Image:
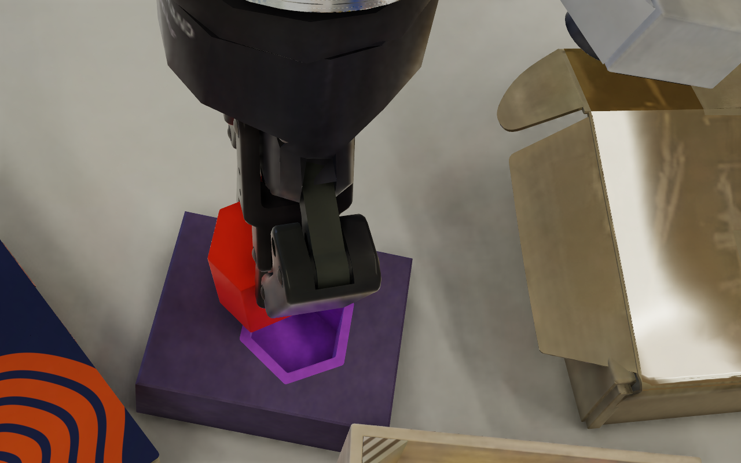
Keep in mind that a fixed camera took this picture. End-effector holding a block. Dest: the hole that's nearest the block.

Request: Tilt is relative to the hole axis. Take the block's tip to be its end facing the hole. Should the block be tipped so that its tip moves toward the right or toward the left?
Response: Its tip should move toward the left.

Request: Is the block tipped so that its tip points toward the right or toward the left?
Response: Its tip points toward the right.

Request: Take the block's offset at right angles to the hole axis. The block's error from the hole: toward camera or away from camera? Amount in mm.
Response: Away from camera, 7.0 mm.

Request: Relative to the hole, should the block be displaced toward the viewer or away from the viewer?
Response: Toward the viewer

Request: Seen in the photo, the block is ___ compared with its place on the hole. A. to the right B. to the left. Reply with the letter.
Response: B

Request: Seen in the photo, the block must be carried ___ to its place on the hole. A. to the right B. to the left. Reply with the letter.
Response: A

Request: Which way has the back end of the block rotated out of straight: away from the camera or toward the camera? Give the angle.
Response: Toward the camera, 6°
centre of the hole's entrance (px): [297, 321]
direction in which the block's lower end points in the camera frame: [-0.01, 0.47, 0.88]

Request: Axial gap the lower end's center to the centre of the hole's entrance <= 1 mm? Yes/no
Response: no
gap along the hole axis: 10.4 mm
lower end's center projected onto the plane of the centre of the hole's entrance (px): [259, 298]
